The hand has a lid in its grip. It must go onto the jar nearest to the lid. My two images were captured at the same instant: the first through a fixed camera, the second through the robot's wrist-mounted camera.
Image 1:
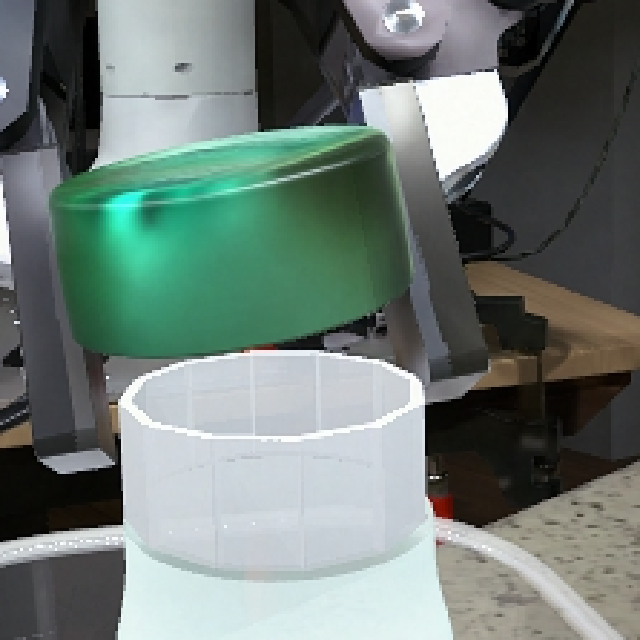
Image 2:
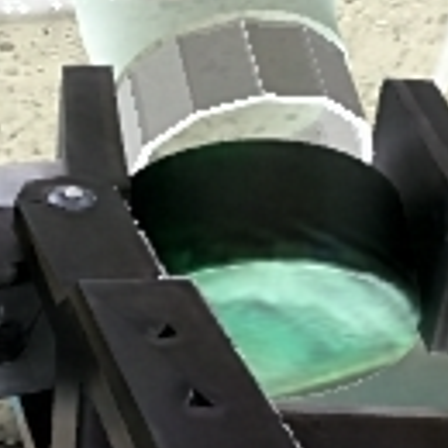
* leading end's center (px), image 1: [241, 301]
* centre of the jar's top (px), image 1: [272, 390]
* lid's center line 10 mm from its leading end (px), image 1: [227, 219]
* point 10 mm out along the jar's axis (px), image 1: [269, 307]
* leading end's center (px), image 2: [247, 224]
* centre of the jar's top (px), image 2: [249, 172]
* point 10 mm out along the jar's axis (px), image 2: [265, 231]
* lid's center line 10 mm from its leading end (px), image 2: [254, 288]
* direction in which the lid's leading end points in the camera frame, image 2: [0.04, -0.79, 0.61]
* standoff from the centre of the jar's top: 10.4 mm
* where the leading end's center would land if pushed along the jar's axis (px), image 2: [232, 163]
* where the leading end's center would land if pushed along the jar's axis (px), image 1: [245, 385]

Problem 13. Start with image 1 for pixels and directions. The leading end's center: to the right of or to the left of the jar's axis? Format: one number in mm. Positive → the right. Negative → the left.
-3.2

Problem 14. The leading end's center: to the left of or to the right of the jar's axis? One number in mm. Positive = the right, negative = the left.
-3.2

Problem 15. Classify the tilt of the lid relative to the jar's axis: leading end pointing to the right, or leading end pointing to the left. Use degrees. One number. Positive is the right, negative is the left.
7.6

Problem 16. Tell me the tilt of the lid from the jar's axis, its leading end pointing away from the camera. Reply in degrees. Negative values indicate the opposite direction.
1.8

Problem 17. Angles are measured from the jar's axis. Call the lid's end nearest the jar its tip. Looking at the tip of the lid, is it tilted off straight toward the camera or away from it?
Away

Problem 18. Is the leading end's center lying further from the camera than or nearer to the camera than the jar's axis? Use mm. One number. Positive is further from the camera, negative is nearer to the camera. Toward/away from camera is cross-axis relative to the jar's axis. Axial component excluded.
2.5

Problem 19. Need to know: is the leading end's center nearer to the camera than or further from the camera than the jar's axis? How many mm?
2.5 mm further
